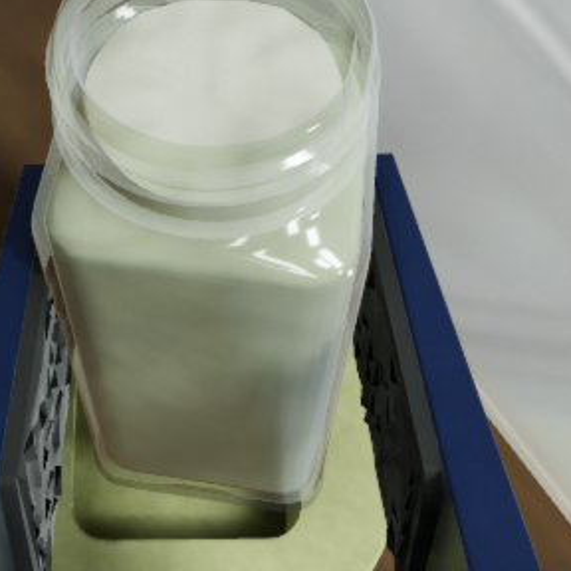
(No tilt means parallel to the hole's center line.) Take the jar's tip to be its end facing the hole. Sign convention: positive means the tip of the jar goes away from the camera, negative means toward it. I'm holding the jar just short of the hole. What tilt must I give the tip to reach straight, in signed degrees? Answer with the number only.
2.8

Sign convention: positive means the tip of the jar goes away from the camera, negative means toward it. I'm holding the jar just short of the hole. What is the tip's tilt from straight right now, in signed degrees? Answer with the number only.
-2.8

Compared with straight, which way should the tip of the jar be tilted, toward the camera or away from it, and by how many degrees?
Away from the camera, 2.8°

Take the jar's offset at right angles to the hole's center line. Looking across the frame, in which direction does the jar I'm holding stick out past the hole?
To the right.

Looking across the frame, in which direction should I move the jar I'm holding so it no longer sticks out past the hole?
To the left.

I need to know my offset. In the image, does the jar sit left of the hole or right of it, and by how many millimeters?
Right of it, 4 mm

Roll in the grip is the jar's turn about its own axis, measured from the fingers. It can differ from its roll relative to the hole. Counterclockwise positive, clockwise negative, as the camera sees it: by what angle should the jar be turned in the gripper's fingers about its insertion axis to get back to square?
10.1°

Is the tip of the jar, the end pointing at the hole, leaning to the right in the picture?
Yes

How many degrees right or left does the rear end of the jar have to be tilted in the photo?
7.6° right.

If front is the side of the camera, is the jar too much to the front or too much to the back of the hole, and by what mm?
Too much to the back, 6 mm.

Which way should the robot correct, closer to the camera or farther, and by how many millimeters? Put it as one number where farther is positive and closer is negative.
-6 mm

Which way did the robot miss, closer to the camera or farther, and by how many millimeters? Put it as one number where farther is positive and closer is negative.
+6 mm

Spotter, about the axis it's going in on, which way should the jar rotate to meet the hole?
Counterclockwise

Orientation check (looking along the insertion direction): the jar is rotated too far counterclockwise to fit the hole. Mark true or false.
False

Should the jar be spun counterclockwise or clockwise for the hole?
Counterclockwise
